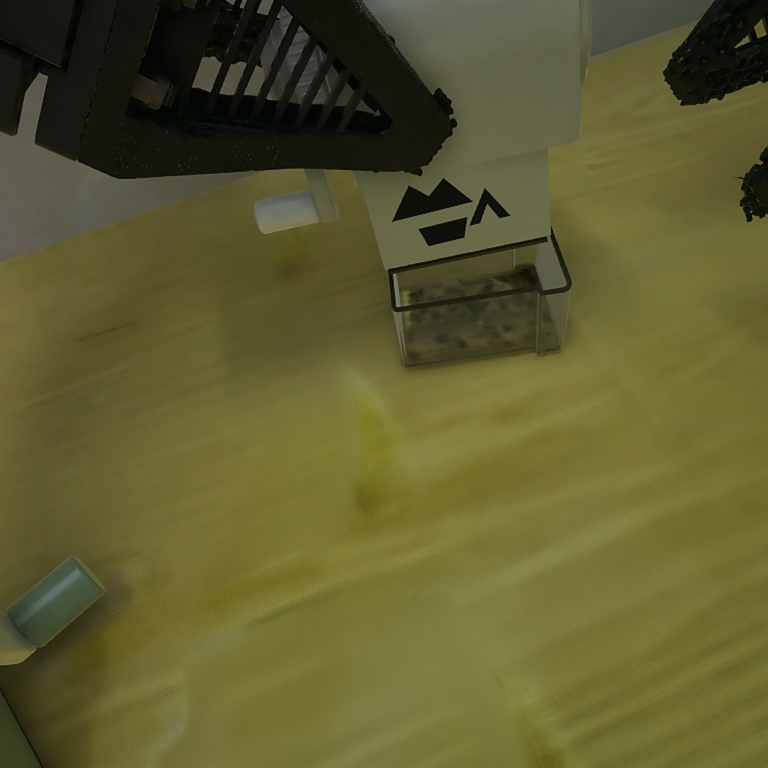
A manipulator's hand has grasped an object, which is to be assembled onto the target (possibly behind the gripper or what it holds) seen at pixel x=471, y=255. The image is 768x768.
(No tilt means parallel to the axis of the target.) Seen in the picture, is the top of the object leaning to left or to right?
left
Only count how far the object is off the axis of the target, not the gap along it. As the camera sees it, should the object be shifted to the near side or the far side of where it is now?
the near side
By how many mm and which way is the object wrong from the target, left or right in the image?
3.5 mm left
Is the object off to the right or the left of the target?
It's off to the left.
